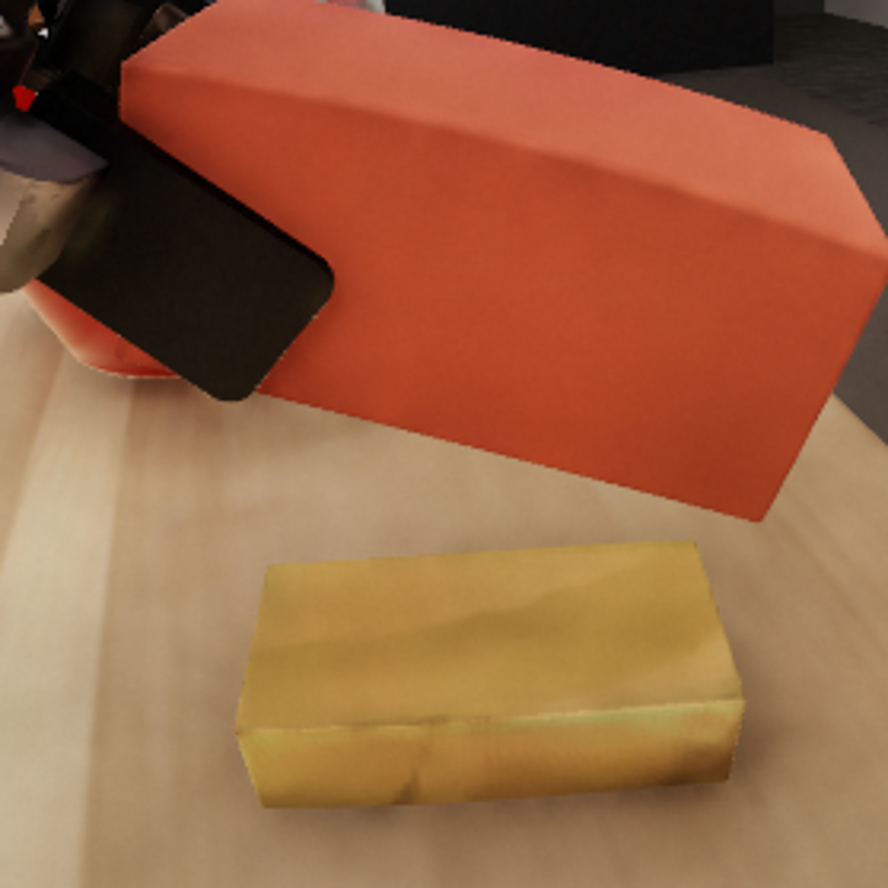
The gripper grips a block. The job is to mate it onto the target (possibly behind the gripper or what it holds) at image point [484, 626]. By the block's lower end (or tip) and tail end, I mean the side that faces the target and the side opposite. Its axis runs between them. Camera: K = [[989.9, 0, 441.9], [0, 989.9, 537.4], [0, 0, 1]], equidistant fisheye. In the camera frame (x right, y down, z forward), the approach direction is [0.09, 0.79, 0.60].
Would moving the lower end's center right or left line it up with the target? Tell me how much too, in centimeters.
0.05 cm right
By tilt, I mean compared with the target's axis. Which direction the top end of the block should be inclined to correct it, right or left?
It should be inclined to the left.
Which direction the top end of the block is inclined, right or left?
It is inclined to the right.
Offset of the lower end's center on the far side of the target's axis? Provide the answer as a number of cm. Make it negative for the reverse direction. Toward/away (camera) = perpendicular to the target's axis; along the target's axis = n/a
0.00
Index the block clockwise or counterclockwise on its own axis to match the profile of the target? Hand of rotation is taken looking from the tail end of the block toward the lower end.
counterclockwise
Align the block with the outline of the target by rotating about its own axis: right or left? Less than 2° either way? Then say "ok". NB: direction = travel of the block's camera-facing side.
right
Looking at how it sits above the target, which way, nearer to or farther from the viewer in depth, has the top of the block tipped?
Toward the viewer
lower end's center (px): (457, 358)
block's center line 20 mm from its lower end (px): (492, 216)
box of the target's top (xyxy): [228, 533, 749, 731]
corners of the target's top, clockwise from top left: (265, 561), (698, 533), (749, 700), (228, 731)
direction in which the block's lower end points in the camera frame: [-0.19, 0.71, 0.68]
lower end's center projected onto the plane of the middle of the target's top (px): (480, 626)
